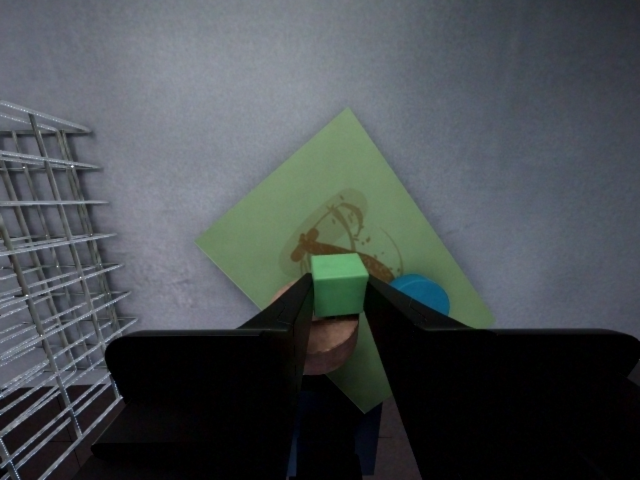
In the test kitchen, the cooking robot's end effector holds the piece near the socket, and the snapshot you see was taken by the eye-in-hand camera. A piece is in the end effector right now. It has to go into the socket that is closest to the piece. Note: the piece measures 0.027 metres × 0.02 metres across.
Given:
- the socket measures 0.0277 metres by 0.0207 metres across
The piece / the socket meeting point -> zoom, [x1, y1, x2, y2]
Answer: [240, 220, 440, 420]
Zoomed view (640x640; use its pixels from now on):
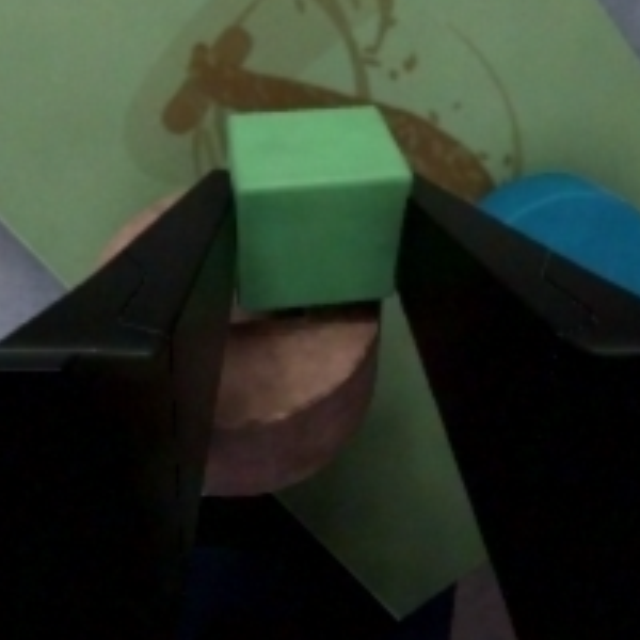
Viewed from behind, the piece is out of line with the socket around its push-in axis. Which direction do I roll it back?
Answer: Clockwise
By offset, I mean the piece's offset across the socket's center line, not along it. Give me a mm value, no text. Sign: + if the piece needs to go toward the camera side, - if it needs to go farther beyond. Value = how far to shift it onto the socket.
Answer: -5.0
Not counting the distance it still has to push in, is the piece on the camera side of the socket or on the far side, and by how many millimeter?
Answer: On the camera side, 5.0 mm.
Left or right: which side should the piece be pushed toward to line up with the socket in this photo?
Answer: left
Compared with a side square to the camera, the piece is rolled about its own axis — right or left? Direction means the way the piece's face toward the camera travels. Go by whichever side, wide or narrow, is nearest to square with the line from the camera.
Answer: right
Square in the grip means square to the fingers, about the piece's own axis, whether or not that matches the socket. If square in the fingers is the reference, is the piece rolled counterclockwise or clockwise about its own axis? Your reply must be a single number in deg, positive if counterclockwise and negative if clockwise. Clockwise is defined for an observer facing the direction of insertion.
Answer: 6.1
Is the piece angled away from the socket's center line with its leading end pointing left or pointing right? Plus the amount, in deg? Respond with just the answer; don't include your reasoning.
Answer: left, 3.3°
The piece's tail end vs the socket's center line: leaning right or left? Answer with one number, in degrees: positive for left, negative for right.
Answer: -3.3
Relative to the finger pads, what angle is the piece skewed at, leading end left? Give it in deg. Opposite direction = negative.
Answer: 0.0
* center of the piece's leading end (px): (306, 262)
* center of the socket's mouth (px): (233, 276)
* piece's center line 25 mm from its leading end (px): (313, 151)
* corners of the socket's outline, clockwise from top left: (167, 241), (298, 232), (309, 316), (157, 327)
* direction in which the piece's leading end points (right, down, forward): [0.00, 0.88, 0.48]
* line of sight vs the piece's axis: 43.4°
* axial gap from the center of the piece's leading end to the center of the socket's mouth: 8.3 mm
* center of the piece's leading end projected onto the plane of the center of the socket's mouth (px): (307, 293)
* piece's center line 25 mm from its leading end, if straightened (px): (305, 154)
